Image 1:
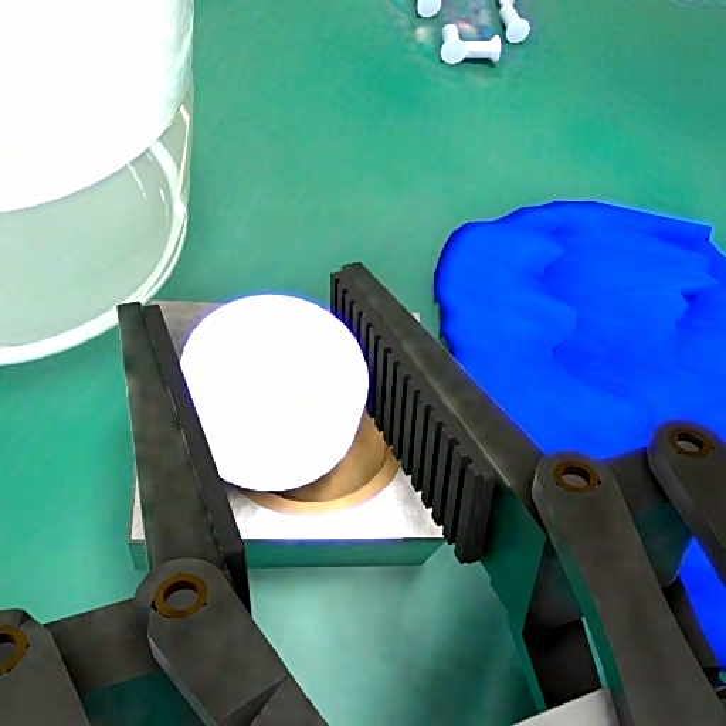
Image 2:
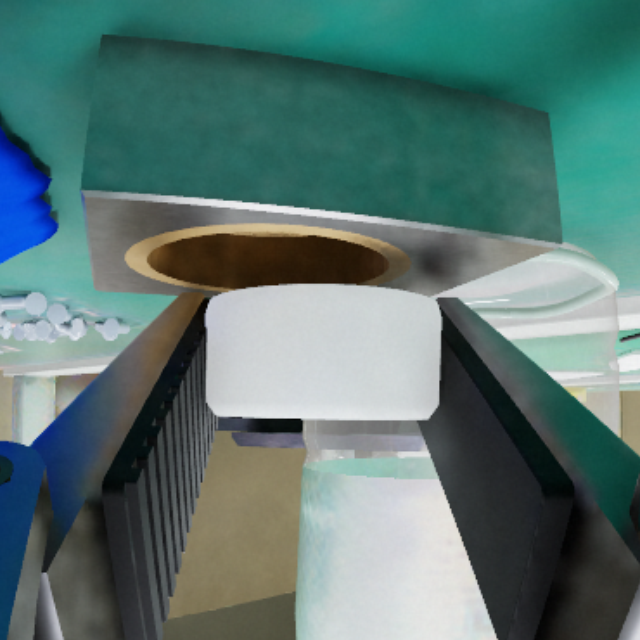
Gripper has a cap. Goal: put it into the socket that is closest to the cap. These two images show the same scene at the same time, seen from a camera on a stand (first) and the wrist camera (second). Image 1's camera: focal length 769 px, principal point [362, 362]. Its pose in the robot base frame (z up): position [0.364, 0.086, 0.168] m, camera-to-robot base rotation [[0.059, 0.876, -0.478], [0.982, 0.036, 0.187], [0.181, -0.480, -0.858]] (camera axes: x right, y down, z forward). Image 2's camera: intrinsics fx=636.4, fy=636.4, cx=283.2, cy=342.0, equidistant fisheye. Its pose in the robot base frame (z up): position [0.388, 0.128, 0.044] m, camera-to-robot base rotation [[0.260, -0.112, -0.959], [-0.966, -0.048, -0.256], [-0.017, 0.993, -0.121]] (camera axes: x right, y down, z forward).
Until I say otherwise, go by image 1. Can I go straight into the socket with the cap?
Not yet. Move the cap 8 mm right and 3 mm away from the camera. Then push it straight in.
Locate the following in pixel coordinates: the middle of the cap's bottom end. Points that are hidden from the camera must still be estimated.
[269, 408]
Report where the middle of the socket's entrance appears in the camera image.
[309, 418]
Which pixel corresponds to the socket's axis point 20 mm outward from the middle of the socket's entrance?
[322, 374]
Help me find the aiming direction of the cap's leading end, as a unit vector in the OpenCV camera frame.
[-0.18, 0.49, 0.85]
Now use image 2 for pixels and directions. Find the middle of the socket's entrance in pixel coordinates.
[267, 266]
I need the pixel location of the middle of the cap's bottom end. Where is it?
[323, 306]
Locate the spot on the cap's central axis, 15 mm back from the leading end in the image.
[322, 404]
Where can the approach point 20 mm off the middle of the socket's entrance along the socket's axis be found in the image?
[265, 398]
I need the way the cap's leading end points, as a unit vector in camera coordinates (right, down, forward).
[0.02, -0.99, 0.11]
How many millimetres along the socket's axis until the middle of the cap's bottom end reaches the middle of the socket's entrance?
6 mm
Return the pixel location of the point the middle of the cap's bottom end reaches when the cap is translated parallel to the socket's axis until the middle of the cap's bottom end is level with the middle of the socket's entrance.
[323, 270]
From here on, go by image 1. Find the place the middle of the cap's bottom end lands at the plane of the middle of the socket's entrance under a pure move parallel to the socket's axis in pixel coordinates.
[267, 420]
